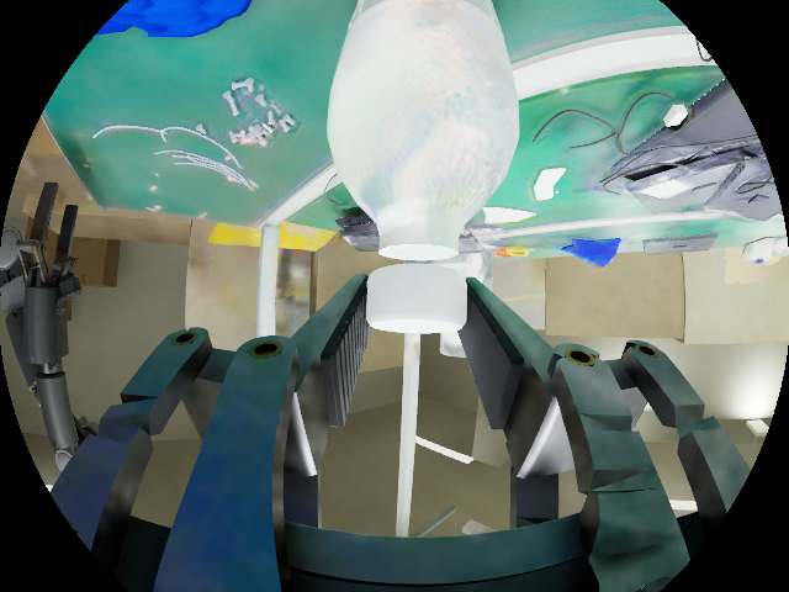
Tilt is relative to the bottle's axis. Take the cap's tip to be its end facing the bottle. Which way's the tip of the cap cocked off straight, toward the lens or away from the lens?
Away
